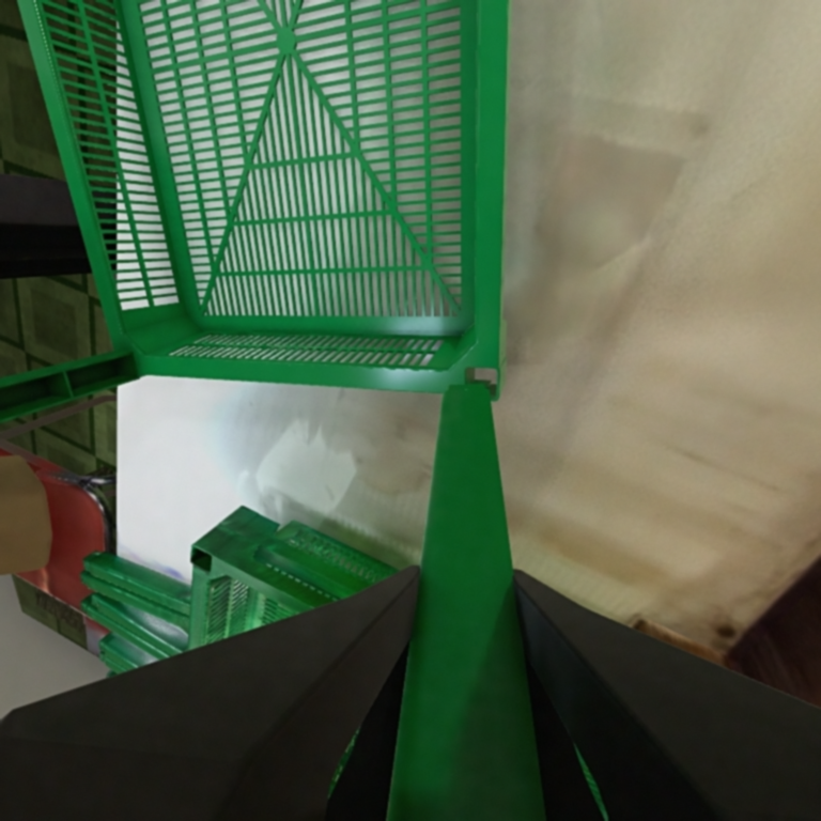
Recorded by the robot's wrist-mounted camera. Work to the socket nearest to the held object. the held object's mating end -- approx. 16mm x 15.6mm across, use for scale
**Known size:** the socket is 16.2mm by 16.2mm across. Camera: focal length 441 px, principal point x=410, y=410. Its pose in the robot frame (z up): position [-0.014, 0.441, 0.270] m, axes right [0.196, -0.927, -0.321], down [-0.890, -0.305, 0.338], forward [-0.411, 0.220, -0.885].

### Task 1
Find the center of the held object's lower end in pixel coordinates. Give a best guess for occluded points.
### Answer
x=465, y=400

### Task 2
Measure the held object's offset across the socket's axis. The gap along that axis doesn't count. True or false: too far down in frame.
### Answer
False

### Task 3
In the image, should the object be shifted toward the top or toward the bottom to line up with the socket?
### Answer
Toward the bottom

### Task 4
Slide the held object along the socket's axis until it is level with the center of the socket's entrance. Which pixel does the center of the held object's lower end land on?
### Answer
x=480, y=378

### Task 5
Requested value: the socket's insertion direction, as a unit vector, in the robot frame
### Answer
[0.00, 0.00, -1.00]

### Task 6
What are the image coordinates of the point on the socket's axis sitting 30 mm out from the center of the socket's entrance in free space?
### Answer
x=468, y=402

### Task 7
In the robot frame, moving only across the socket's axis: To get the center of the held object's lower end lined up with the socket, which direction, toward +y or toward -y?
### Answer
-y

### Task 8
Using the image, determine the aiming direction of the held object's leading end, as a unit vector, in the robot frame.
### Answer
[0.01, 0.22, -0.98]

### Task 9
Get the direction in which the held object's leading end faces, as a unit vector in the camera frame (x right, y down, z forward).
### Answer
[0.11, -0.40, 0.91]

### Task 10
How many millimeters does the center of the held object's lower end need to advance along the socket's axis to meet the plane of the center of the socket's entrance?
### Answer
35.3 mm

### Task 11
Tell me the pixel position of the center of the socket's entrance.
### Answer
x=480, y=383

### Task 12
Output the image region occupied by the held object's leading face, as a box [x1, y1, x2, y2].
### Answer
[447, 383, 483, 417]

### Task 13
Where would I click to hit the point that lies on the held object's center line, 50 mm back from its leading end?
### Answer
x=465, y=457

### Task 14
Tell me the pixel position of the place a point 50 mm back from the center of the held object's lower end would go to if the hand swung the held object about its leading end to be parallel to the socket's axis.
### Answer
x=434, y=447

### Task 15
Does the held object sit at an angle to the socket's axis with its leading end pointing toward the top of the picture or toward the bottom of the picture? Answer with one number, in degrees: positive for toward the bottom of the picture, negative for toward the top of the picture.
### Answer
-3

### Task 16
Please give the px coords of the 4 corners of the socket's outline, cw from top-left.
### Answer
x=465, y=367, x=497, y=368, x=496, y=399, x=465, y=397

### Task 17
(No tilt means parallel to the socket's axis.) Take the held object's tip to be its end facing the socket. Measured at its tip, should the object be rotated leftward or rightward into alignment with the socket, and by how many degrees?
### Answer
Rightward, 12°

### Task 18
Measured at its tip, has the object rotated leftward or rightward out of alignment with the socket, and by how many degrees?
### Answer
Leftward, 12°

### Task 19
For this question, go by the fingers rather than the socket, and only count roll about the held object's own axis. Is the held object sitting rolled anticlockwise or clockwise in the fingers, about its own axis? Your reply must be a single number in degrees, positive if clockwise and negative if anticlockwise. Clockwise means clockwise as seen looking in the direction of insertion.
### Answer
-1

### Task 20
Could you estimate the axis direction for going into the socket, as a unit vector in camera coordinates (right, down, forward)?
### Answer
[0.32, -0.34, 0.88]

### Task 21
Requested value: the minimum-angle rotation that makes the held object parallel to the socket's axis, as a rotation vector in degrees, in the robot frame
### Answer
[-12, 0, 0]
